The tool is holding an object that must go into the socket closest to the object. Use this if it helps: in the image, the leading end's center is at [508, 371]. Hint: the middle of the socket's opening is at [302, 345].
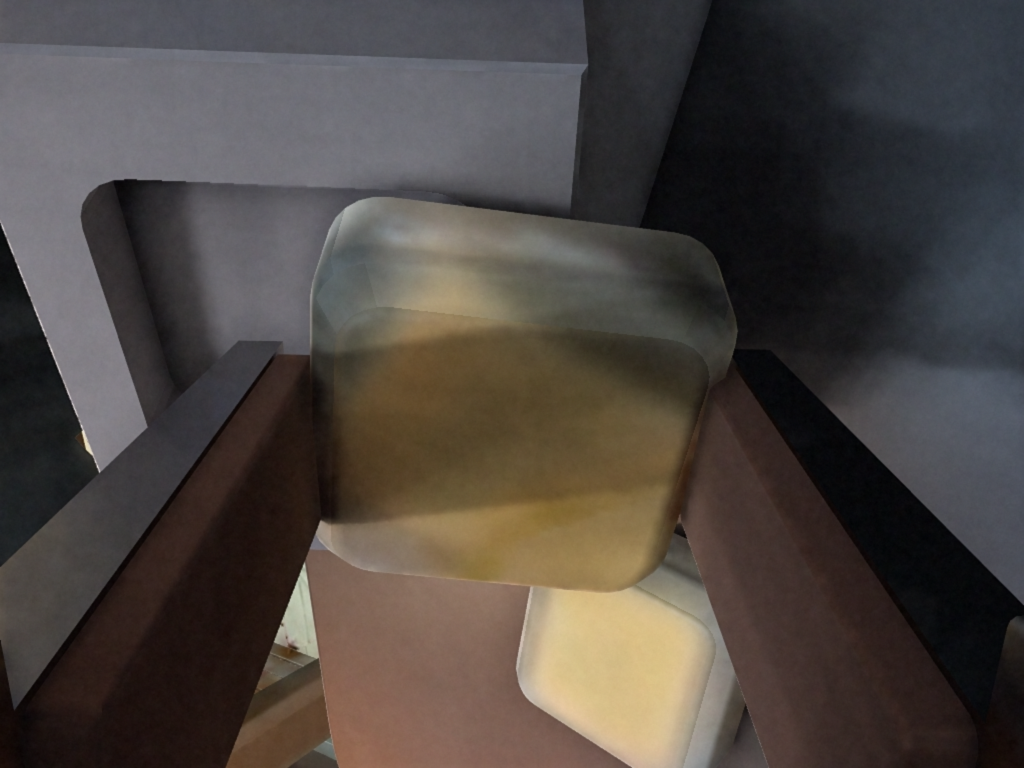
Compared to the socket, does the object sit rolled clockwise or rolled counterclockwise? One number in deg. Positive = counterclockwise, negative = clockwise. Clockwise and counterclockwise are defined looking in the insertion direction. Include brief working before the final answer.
Across its leading end, its midline runs from [326, 351] to [684, 390]
Matched to the socket, that would run from [327, 366] to [688, 375]
So it's rolled about 6° clockwise
Final answer: -6
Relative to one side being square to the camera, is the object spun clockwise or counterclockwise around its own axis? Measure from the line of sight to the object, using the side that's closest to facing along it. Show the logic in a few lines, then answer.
Across its leading end, its midline runs from [326, 351] to [684, 390]
Square to the camera, that would run from [327, 369] to [688, 373]
So it's rolled about 7° clockwise
Final answer: Clockwise
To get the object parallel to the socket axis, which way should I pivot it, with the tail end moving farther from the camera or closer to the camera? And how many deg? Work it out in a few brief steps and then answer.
If it were straight, the object would be seen about 42° from end-on
It's seen about 37° from end-on
Its tail end leans 42 - 37 = 5° closer to the camera, so its leading end points farther from the camera
Final answer: Farther, 5 degrees
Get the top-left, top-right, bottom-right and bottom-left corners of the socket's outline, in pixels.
[65, 176], [488, 192], [484, 474], [159, 463]
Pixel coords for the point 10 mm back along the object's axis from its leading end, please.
[507, 441]
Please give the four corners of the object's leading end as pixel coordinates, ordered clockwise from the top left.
[329, 184], [732, 232], [646, 516], [324, 484]
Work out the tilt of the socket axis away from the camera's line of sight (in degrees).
43 degrees
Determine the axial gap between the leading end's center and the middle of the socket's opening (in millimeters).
3.0 mm
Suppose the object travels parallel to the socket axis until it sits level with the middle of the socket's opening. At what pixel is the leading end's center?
[509, 350]
